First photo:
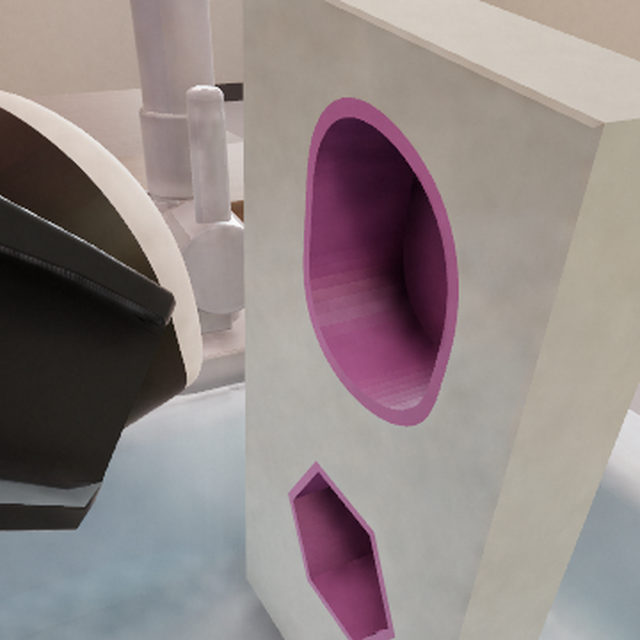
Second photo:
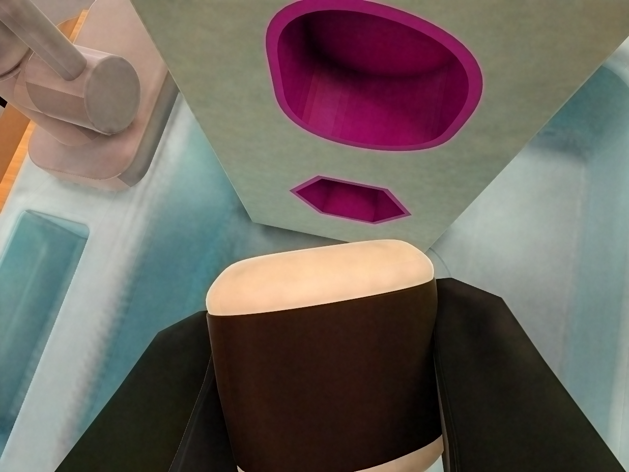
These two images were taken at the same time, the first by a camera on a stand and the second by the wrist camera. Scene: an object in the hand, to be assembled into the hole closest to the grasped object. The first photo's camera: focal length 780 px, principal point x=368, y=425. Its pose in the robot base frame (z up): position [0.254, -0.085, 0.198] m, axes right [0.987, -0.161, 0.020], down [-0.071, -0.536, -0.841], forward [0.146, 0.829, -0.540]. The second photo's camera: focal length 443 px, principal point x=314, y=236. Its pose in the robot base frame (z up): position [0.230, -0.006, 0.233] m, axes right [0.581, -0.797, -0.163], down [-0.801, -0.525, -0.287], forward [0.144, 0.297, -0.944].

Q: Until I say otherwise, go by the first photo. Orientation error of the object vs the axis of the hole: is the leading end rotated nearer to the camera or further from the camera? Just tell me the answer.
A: further
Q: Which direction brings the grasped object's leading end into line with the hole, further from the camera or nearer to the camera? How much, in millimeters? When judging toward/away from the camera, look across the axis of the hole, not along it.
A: further, 4 mm
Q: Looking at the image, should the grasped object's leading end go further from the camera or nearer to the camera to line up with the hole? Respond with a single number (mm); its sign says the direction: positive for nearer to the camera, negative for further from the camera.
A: -4
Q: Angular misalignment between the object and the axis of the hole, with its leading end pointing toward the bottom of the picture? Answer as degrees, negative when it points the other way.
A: -22
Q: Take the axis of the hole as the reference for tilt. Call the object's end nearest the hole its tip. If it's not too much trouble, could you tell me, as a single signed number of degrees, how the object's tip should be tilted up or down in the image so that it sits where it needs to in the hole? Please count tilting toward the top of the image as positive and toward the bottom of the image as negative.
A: -22°
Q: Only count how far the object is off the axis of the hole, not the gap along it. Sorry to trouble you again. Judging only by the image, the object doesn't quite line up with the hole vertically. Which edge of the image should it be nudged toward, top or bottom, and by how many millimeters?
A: Bottom, 11 mm
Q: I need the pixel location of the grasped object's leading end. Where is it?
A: x=117, y=235
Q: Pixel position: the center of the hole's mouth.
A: x=367, y=270
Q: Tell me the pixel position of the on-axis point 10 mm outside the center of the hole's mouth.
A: x=311, y=282
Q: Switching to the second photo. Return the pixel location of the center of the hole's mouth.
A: x=365, y=92
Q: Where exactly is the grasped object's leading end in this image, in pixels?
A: x=313, y=247
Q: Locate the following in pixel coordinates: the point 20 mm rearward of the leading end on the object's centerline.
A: x=331, y=371
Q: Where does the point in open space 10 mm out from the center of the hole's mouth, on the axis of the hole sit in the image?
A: x=356, y=135
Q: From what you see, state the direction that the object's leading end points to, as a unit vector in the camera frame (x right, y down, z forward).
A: [-0.14, -0.99, 0.04]
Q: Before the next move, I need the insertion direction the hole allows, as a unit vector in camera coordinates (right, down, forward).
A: [0.22, -0.94, 0.25]
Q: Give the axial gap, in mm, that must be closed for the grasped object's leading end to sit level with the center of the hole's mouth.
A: 37 mm
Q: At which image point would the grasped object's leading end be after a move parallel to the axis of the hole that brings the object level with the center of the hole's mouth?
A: x=358, y=53
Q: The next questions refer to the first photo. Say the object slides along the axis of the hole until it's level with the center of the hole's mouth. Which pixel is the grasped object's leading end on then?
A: x=366, y=194
